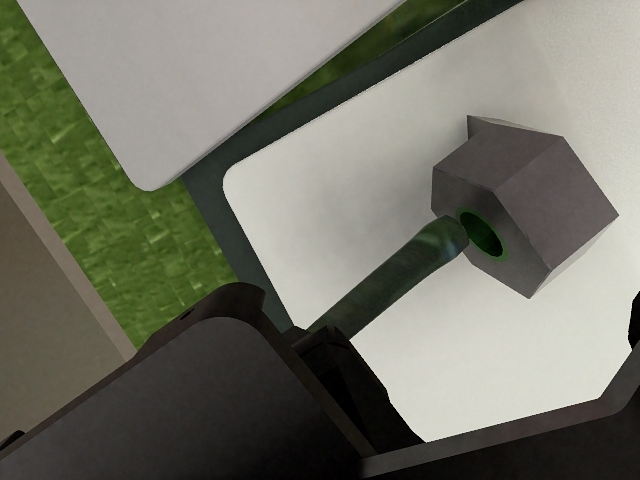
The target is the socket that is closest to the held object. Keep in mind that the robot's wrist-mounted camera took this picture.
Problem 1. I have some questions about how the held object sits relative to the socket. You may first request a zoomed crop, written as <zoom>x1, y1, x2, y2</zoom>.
<zoom>300, 140, 490, 330</zoom>
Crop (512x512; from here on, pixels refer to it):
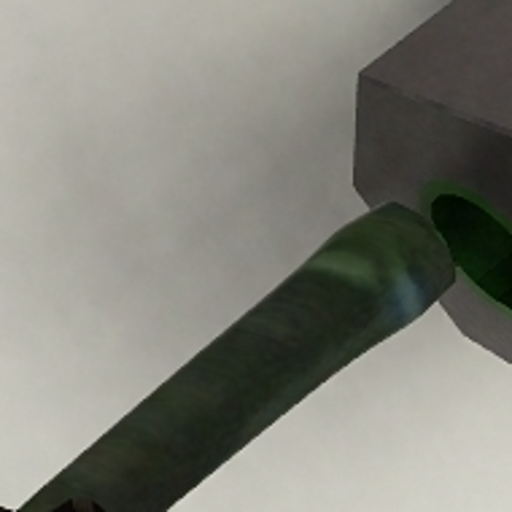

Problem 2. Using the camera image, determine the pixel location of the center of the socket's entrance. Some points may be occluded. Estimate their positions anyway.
[486, 254]

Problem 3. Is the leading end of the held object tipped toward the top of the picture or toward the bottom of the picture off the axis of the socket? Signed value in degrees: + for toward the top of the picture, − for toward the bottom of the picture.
1

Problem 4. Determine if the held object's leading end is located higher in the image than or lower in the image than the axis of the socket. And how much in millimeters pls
7.5 mm higher

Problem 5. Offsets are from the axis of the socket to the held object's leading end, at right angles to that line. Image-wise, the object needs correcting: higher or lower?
Lower

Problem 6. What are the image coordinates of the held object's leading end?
[426, 234]

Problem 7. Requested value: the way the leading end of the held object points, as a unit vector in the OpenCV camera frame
[0.79, -0.61, 0.09]

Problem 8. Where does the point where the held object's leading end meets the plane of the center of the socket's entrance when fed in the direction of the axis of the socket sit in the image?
[445, 218]

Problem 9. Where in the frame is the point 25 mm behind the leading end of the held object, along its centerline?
[295, 340]

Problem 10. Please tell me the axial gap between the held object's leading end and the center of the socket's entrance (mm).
3.7

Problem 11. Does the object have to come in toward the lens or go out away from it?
in

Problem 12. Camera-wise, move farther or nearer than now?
Nearer
